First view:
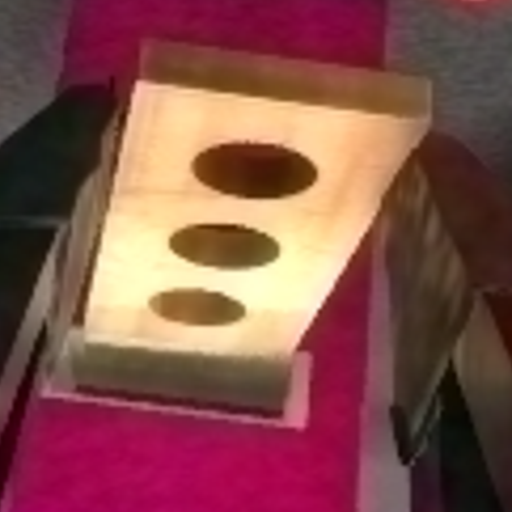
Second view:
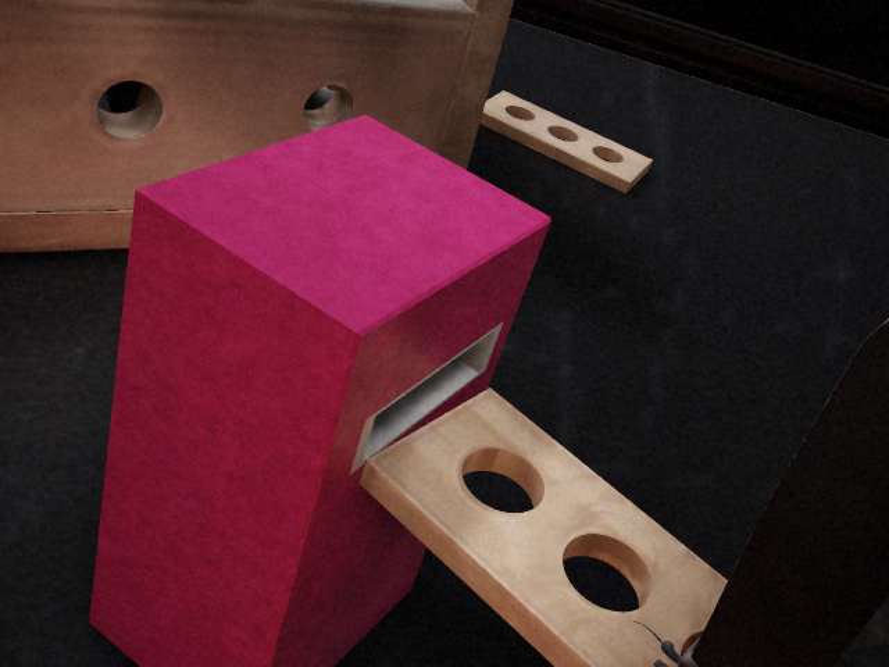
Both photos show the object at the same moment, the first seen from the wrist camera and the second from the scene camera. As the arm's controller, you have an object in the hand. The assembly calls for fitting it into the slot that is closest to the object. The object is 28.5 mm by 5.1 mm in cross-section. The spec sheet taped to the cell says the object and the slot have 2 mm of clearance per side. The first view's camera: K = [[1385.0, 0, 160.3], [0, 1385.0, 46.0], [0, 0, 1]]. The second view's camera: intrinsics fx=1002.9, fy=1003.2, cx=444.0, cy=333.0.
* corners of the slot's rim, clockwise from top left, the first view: (60, 327), (293, 356), (287, 421), (49, 391)
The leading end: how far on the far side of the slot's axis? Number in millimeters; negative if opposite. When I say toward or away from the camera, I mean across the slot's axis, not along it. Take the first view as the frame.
5.7
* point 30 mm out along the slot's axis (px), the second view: (602, 503)
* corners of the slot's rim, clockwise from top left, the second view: (375, 416), (494, 330), (478, 373), (361, 463)
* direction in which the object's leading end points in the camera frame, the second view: [-0.71, -0.57, 0.41]
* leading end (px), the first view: (187, 328)
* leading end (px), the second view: (427, 432)
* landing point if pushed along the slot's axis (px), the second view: (417, 425)
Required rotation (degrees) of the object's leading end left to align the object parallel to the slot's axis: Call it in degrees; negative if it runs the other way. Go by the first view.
-8.3
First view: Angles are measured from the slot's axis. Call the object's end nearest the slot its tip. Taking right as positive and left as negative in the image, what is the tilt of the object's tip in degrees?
-8.3°
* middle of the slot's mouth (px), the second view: (432, 392)
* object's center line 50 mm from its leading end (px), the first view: (250, 167)
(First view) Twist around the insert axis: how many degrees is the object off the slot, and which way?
2.2°, counterclockwise
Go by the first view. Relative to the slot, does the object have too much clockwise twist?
No.
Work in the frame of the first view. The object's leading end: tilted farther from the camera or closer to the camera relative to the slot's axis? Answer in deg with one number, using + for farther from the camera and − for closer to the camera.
-0.3
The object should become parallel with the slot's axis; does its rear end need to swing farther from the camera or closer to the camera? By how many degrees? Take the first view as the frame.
closer, 0.3°
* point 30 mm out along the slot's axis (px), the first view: (167, 294)
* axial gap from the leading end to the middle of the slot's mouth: 1.9 mm
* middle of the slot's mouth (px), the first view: (171, 373)
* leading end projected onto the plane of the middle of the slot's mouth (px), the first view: (187, 333)
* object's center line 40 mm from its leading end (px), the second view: (634, 611)
